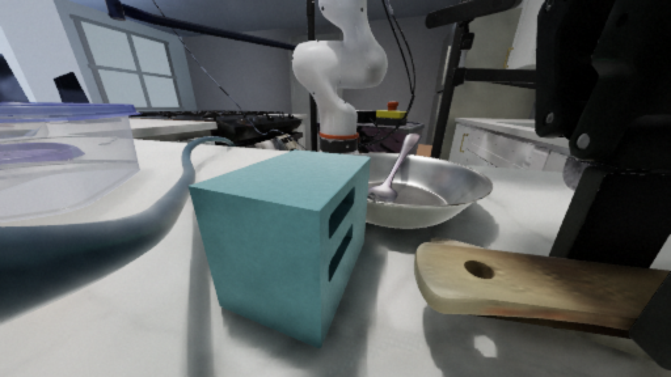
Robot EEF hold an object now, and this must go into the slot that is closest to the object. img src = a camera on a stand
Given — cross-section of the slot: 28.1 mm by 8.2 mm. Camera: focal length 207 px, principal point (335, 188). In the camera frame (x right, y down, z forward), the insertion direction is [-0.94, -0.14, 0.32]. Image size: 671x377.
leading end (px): (414, 270)
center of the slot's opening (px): (342, 248)
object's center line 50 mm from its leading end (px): (594, 295)
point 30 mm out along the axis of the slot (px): (428, 270)
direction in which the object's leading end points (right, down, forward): [-0.98, -0.06, 0.21]
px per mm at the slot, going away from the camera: 0.6
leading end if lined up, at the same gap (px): (415, 266)
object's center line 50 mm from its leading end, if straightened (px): (612, 319)
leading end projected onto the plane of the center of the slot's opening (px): (343, 252)
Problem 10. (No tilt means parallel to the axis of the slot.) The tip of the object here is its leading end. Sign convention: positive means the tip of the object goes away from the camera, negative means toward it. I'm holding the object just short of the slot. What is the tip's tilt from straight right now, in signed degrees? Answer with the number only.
-5
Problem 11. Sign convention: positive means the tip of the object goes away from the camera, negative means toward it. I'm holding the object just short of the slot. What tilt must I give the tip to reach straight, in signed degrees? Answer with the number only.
5
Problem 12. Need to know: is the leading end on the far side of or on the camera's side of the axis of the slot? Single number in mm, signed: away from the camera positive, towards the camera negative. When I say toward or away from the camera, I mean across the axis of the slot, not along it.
2.5
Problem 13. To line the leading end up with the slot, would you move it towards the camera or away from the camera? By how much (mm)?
towards, 2.5 mm
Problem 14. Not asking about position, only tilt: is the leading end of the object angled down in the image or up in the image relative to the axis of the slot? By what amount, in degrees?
down, 6°
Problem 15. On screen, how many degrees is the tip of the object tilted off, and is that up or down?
6°, down
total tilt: 8°
